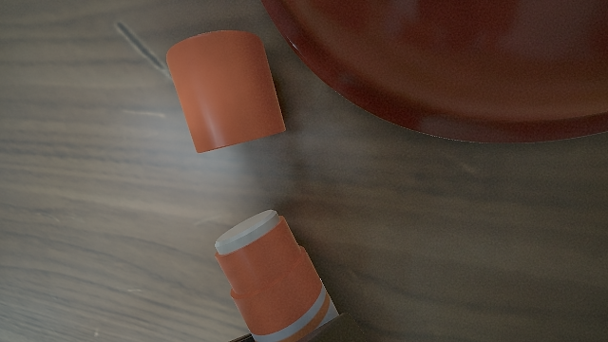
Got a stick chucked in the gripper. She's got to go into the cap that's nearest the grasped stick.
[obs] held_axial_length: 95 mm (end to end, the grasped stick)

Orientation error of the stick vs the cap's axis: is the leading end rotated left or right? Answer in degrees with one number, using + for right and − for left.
-10
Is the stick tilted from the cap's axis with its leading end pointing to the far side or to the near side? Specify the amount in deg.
Far side, 10°
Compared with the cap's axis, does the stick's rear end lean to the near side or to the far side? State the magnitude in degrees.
Near side, 10°
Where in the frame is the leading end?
(245, 224)
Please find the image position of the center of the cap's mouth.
(243, 141)
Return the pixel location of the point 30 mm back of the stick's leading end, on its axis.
(288, 307)
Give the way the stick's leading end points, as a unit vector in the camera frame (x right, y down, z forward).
[-0.45, -0.89, -0.06]
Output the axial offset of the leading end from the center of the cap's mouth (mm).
24.8 mm
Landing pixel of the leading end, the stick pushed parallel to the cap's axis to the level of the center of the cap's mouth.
(220, 147)
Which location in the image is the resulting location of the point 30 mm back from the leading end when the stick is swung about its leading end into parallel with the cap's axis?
(270, 306)
